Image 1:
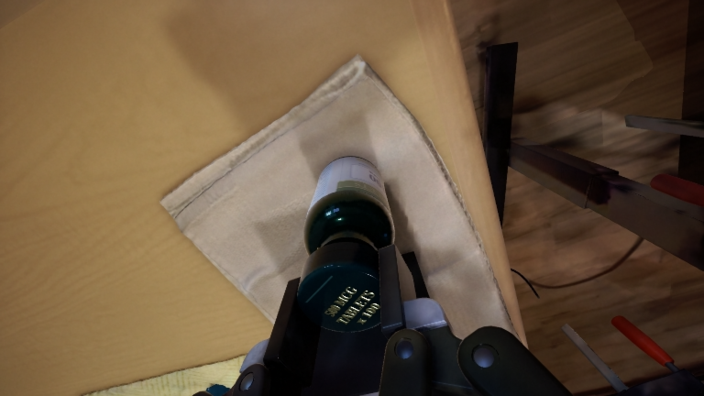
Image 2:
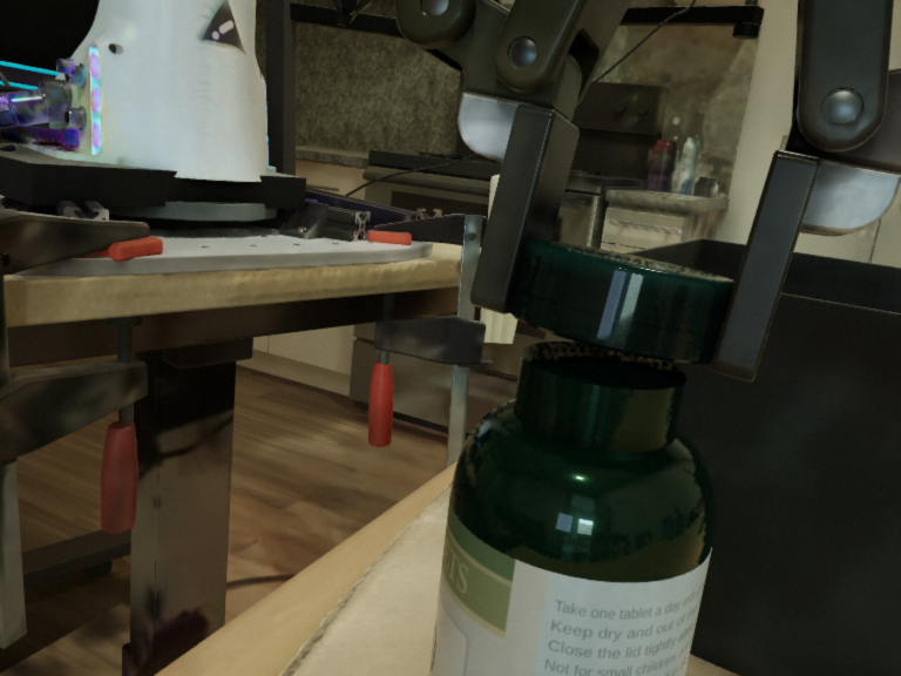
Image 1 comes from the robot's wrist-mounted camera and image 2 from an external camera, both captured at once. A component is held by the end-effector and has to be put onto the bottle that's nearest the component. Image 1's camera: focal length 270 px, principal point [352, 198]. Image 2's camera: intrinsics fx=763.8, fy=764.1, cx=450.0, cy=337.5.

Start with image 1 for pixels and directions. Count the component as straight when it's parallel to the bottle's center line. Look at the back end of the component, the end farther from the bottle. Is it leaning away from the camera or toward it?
Away
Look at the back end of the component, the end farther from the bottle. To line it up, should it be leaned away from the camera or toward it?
Toward it
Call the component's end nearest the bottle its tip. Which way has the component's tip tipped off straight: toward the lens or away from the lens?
Toward the lens, by 6°.
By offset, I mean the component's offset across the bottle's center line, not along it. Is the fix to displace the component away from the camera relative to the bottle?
No
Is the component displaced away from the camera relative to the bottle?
Yes
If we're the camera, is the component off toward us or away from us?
away from us
